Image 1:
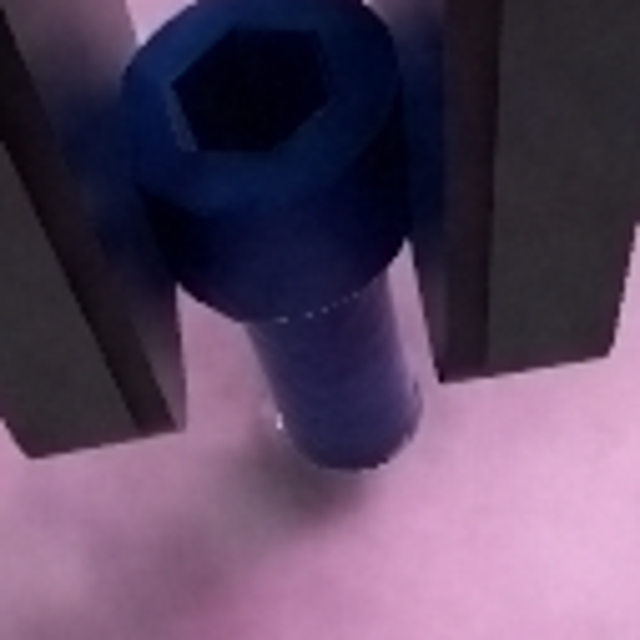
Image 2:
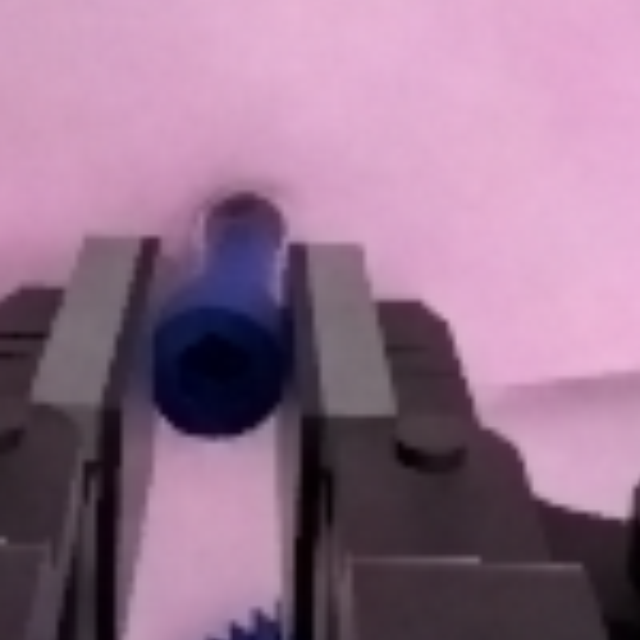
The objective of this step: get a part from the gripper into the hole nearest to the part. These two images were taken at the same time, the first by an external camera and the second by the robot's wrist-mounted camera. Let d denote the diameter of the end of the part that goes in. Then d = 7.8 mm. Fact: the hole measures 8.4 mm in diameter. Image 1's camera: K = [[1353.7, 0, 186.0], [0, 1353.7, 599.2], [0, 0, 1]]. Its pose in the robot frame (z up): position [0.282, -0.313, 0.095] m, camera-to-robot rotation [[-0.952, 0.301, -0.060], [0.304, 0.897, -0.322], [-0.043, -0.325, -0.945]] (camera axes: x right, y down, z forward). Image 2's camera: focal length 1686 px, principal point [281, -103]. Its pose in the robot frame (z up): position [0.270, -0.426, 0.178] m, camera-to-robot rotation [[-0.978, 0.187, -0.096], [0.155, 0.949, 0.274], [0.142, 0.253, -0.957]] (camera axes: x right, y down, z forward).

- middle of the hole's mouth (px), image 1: [348, 405]
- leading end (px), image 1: [349, 413]
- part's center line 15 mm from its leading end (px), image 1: [302, 260]
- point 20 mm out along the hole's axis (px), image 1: [379, 207]
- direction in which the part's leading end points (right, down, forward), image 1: [0.26, 0.37, 0.89]
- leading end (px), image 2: [241, 258]
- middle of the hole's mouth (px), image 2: [243, 233]
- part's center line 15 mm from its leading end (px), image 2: [227, 319]
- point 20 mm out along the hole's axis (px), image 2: [269, 330]
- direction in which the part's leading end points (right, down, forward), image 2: [0.07, -0.16, 0.98]
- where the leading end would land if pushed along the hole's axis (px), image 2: [239, 248]
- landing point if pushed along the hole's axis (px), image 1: [347, 431]
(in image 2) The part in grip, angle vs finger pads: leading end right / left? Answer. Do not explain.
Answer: right
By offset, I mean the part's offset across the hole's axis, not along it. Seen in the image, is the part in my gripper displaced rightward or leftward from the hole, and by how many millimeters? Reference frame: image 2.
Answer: Leftward, 1 mm
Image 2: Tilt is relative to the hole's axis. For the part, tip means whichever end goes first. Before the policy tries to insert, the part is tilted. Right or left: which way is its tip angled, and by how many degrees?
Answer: Right, 10 degrees
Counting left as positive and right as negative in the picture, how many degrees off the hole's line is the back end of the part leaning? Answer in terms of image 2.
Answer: 10°
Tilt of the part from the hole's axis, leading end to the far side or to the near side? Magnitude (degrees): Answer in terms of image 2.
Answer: 8° to the far side
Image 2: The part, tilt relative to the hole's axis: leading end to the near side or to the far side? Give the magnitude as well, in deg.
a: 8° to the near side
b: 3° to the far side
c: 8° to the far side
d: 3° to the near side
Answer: c
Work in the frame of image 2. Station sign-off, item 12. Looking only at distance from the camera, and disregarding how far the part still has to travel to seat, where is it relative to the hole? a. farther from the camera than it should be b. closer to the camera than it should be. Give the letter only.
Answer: a
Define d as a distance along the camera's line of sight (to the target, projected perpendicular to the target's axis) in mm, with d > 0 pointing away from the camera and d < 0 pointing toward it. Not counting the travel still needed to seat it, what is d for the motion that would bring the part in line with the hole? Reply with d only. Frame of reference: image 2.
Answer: -2
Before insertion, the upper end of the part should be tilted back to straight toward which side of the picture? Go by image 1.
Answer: Right
